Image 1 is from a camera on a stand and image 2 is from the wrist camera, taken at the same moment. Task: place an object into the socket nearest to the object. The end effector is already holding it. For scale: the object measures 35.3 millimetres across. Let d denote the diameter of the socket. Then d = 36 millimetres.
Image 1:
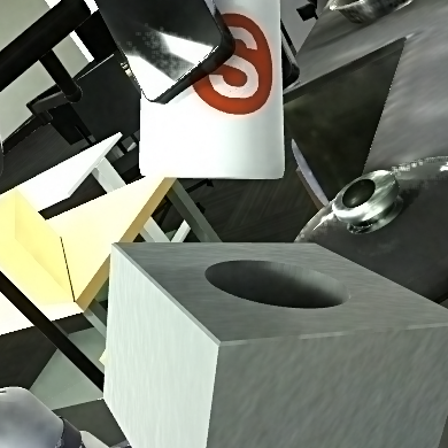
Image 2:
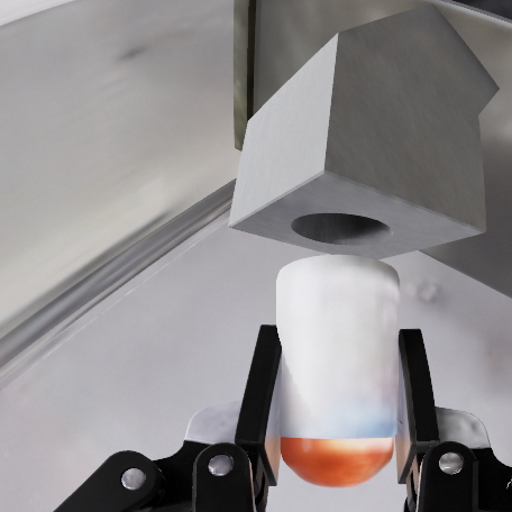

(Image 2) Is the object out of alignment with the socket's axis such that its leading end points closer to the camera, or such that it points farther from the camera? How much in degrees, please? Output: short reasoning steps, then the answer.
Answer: If it were straight, the object would be seen about 79° from end-on
It's seen about 69° from end-on
Its tail end leans 79 - 69 = 10° closer to the camera, so its leading end points farther from the camera
Answer: 10° farther

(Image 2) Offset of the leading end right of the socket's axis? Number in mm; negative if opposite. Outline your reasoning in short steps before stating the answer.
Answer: Leading end at (338, 278), socket at (341, 231)
Gap along the axis ≈ 21.2 mm
Pushed straight in, it lands at (343, 209)
Its miss has a component of 0.4 px right
Scale that way ≈ 3.06 px/mm
Offset = 0.4 / 3.06 = 0.1 mm
Answer: 0.1

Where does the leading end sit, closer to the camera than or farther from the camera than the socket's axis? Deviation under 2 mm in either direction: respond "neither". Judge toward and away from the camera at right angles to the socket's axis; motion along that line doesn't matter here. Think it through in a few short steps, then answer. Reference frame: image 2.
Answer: Image 2: leading end at (338, 278), socket at (341, 231)
Image 1: leading end at (212, 177), socket at (277, 281)
Let g be the gap along the axis, d the offset away from image 2's camera, and s the offset to the right in image 2
s ≈ 0.1 mm
In image 2 it looks 13.7 mm out along the axis: 0.95 g + 0.3 d = 13.7
In image 1 it looks -19.9 mm across the axis (right is positive): 0.92 d + 0.38 s = -19.9
Solving: g = 21.3 mm, d = -21.7 mm
Answer: Closer

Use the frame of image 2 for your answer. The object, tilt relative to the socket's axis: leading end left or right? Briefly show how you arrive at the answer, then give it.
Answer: Leading end at (338, 278)
50 mm back along its center line: (336, 455)
If it were straight, that would be at (322, 450)
The difference has a component of 14.5 px right
At about 3.79 px/mm, that's 14.5 / 3.79 = 3.8 mm
Its tail end leans asin(3.8 / 50) = 4° that way, so its leading end points left
Answer: Left
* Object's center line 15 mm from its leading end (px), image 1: (212, 113)
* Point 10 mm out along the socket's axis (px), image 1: (284, 242)
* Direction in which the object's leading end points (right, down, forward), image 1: [-0.02, 0.97, 0.23]
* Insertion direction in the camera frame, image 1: [-0.14, 0.92, 0.37]
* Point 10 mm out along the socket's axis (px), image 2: (339, 258)
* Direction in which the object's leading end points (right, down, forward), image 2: [0.01, -0.85, 0.53]
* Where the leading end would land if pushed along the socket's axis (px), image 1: (203, 260)

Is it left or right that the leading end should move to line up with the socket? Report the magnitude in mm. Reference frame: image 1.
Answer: 19.3 mm right

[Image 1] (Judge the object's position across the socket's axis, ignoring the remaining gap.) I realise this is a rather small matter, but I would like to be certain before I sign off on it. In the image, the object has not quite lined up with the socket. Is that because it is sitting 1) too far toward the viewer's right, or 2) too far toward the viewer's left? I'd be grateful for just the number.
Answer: 2
